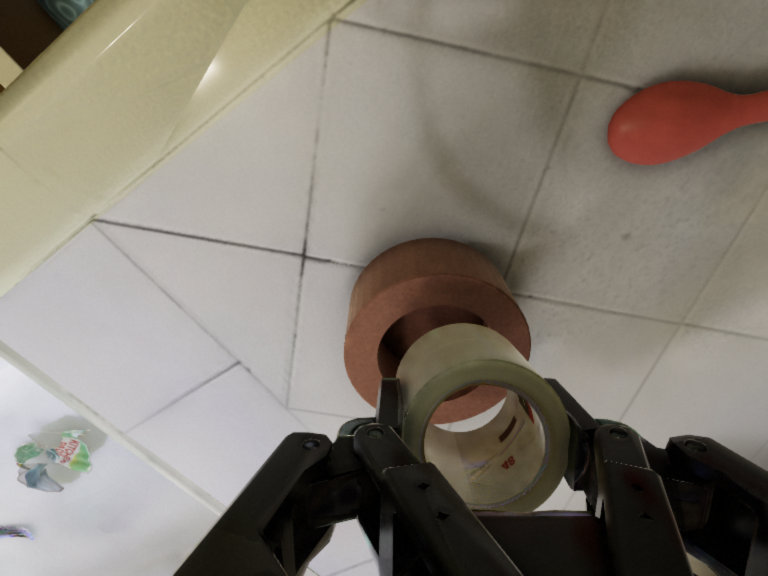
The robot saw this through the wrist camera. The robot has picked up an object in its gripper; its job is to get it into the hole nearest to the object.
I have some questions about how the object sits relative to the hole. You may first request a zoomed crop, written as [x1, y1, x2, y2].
[250, 236, 590, 576]
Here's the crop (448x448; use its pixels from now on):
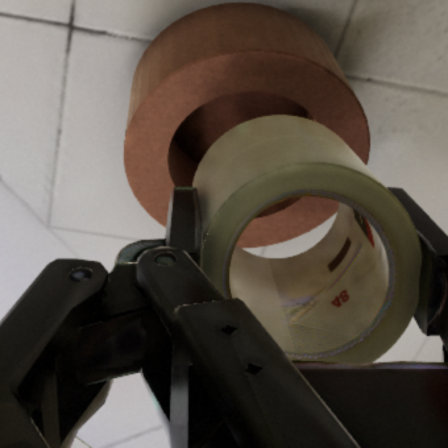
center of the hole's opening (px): (246, 159)
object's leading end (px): (278, 200)
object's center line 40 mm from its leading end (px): (302, 259)
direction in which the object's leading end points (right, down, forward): [0.02, -0.14, 0.99]
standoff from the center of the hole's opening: 24.2 mm
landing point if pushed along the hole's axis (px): (266, 155)
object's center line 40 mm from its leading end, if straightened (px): (303, 304)
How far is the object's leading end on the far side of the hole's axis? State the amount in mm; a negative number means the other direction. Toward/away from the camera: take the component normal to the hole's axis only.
-0.3
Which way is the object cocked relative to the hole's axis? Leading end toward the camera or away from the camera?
away
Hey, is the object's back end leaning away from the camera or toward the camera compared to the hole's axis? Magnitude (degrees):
toward, 20°
